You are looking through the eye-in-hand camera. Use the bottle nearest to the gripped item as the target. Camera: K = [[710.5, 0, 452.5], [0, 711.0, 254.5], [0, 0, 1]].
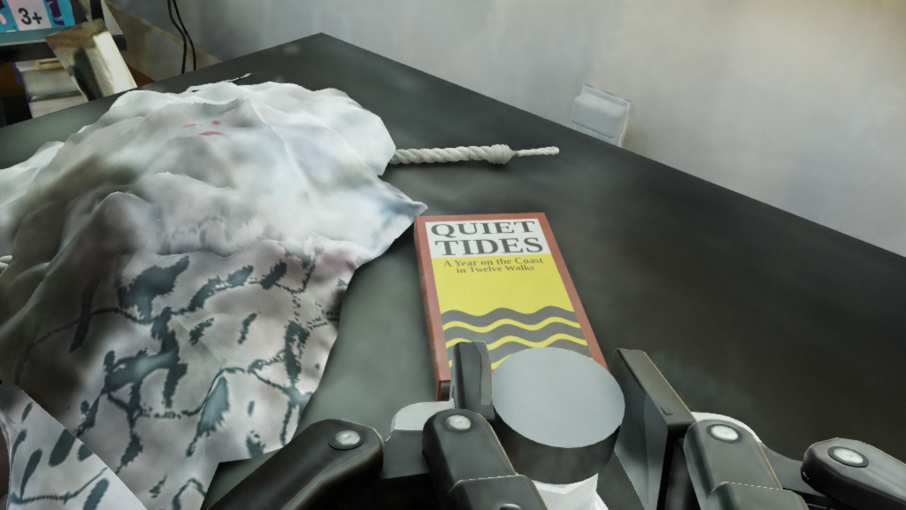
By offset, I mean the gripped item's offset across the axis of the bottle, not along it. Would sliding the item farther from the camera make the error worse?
Yes

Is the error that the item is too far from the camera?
Yes

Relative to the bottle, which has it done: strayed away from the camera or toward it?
away
